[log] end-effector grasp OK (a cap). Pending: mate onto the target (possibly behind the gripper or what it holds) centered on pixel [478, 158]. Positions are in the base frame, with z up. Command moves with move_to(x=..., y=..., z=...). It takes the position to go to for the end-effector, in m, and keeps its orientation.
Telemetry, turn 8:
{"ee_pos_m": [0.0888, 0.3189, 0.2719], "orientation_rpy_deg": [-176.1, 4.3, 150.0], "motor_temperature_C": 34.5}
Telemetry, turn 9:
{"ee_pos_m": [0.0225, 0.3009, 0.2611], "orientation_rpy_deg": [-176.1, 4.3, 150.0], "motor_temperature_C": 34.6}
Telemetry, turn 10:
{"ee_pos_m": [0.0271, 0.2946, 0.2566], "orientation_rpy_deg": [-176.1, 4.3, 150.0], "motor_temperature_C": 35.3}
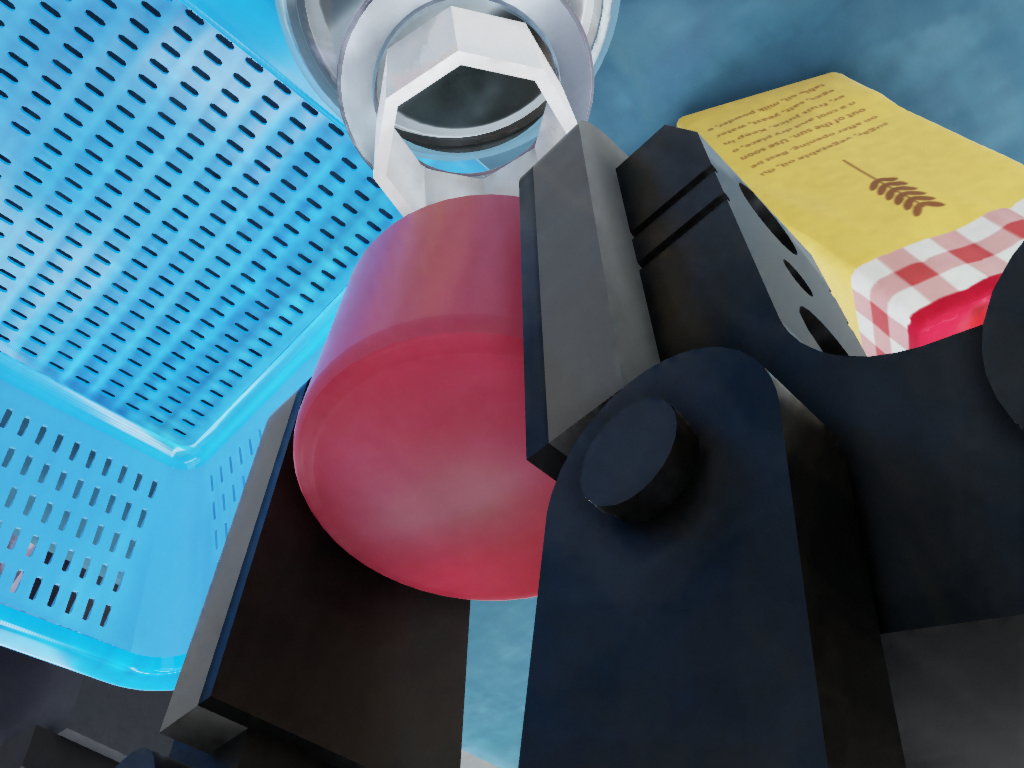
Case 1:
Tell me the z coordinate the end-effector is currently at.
0.2566
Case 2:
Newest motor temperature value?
35.3 C
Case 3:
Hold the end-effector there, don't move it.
move_to(x=0.0271, y=0.2946, z=0.2566)
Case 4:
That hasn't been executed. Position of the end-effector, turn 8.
[0.0888, 0.3189, 0.2719]
